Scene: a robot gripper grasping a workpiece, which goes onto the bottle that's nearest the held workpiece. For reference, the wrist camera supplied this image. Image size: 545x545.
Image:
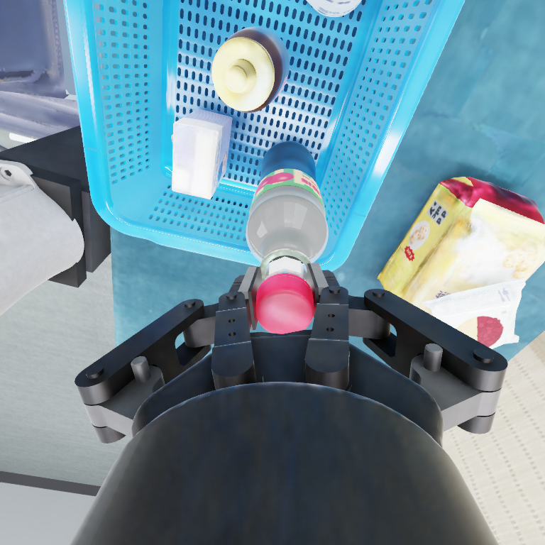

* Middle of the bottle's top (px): x=285, y=286
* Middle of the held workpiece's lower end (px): x=284, y=297
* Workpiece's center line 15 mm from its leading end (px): x=284, y=313
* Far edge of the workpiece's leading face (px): x=284, y=320
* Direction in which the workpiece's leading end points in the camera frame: [0.03, -0.46, 0.89]
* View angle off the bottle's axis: 38 degrees
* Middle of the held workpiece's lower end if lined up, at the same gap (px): x=285, y=298
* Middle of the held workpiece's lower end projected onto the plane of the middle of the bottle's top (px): x=284, y=286
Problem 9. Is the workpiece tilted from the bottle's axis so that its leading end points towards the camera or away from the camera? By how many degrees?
Away, 8 degrees
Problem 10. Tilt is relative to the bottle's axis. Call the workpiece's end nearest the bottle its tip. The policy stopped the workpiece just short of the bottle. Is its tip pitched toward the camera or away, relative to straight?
Its tip is pitched away from the camera.
